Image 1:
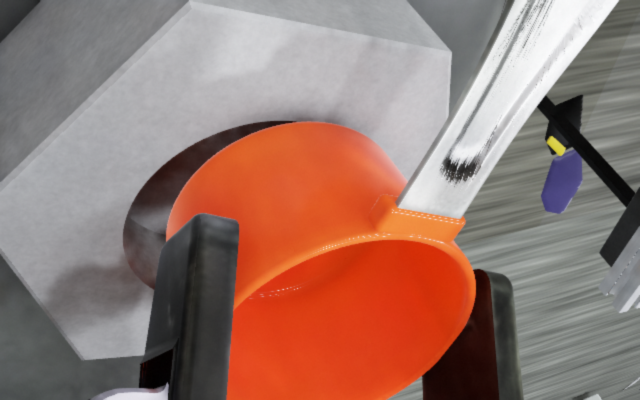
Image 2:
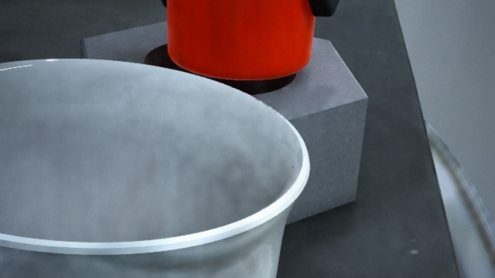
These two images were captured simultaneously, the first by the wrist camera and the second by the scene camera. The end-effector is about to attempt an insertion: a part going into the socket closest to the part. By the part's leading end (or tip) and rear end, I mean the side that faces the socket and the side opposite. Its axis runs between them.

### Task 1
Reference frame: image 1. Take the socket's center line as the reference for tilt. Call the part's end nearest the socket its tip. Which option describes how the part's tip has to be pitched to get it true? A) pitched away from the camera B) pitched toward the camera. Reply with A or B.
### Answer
B
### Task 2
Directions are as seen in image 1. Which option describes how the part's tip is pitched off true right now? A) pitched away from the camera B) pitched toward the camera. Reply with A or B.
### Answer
A
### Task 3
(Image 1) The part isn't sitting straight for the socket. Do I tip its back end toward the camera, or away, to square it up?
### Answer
Away
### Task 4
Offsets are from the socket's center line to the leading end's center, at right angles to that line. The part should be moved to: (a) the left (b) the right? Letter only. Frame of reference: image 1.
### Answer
a
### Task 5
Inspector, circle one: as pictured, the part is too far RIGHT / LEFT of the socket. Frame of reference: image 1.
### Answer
Right
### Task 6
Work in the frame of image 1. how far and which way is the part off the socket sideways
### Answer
6.8 mm right
